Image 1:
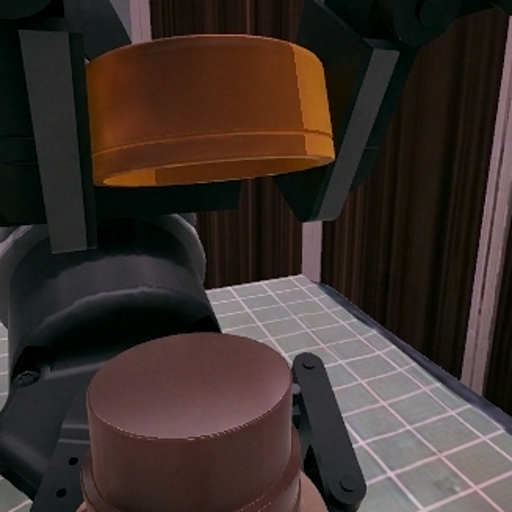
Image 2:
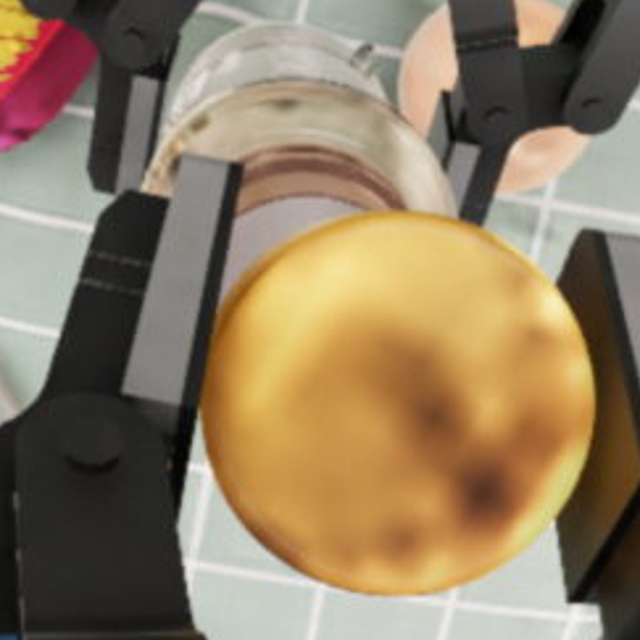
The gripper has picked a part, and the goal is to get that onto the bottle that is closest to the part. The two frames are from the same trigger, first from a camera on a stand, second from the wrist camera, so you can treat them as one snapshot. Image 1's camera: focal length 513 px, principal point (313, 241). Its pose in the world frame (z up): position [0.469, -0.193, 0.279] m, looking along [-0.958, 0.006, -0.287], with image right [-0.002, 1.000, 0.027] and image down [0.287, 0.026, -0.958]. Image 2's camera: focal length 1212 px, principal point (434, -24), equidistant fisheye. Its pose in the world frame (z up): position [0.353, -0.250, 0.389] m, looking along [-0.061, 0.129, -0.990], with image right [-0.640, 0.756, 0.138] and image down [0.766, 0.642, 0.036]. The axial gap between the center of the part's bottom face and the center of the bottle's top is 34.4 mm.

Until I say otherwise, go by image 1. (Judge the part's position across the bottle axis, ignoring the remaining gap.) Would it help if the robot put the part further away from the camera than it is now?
No

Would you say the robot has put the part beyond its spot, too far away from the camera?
Yes

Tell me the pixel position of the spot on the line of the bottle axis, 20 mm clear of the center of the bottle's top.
(189, 266)

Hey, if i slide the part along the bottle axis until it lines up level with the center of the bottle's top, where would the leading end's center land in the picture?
(221, 357)

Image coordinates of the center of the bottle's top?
(193, 375)

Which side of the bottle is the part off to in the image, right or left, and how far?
Right, 5.0 mm

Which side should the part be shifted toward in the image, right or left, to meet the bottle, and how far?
Left, 5.0 mm

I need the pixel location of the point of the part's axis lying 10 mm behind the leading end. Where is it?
(209, 112)

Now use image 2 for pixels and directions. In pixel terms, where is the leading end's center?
(382, 390)

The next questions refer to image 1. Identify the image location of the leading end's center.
(216, 173)

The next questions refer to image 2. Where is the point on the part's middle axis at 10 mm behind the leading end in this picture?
(395, 401)

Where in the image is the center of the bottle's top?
(307, 315)

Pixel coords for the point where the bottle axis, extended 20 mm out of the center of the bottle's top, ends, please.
(314, 366)

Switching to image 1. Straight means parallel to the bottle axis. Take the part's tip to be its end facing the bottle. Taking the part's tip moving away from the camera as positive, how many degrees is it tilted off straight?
-14.2°

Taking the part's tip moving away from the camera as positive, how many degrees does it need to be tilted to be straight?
14.2°

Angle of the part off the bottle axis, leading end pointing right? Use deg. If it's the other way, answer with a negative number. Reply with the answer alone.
4.8

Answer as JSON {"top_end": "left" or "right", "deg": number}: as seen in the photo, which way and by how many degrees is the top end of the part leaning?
{"top_end": "left", "deg": 4.8}

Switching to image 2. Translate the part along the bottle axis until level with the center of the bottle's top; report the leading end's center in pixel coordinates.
(357, 298)
